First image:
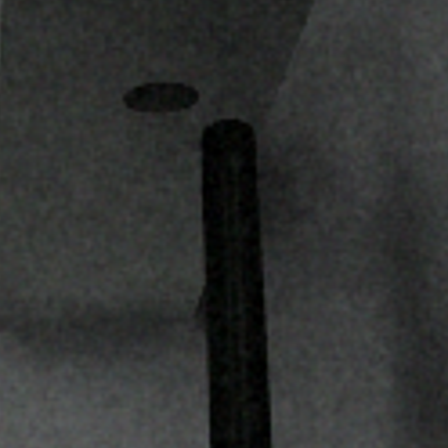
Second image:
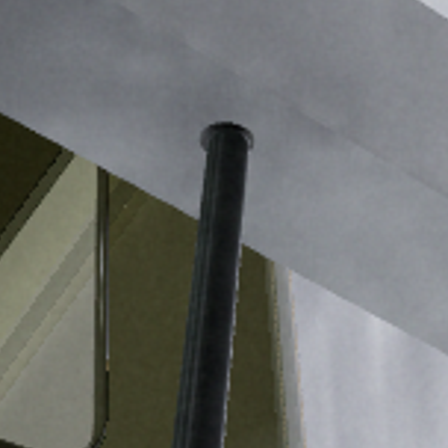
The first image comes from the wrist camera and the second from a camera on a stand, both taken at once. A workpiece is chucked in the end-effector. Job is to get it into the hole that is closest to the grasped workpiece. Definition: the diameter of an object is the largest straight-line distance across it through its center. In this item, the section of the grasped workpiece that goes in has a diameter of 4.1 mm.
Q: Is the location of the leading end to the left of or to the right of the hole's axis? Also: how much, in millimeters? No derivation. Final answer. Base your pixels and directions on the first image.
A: right, 4.5 mm
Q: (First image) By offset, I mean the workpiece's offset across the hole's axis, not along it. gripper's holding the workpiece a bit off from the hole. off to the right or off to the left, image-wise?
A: to the right
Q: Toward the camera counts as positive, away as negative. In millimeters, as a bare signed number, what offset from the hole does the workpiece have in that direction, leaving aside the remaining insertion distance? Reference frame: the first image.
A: 2.2
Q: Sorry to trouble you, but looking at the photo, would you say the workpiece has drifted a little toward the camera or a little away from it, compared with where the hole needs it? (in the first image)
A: toward
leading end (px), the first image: (228, 124)
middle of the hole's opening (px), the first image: (161, 98)
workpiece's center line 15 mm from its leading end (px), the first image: (235, 307)
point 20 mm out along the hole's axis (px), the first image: (172, 339)
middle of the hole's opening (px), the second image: (226, 140)
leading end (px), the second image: (229, 136)
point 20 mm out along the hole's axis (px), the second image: (212, 312)
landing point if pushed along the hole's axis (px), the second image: (232, 106)
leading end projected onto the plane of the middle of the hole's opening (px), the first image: (225, 82)
